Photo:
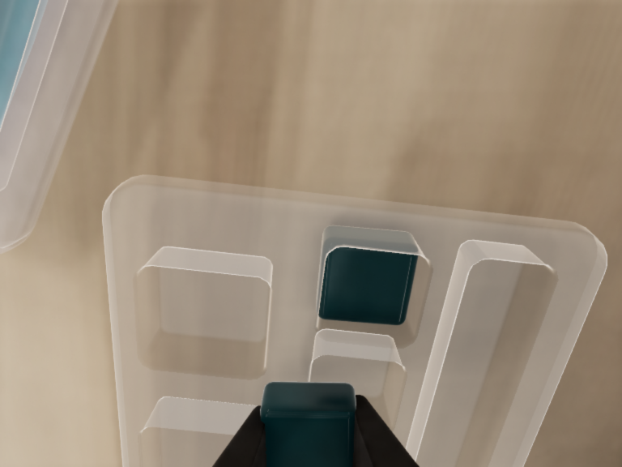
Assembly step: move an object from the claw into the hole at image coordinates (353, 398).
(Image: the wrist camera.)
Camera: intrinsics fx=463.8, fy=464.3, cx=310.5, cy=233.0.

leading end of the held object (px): [309, 412]
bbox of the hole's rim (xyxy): [301, 354, 409, 438]
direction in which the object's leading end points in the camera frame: [0.03, -0.40, 0.92]

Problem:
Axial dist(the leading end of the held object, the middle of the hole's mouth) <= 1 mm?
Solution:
no
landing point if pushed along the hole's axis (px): [310, 402]

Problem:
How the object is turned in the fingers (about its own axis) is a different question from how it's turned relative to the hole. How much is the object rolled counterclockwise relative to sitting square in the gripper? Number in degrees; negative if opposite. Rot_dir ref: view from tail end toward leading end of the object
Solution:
1

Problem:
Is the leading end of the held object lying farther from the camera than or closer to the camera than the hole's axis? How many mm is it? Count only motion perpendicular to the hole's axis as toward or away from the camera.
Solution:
1.3 mm farther

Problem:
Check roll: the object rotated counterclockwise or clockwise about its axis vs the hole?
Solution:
counterclockwise

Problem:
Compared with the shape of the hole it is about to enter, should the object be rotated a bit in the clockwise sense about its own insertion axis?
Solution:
Yes
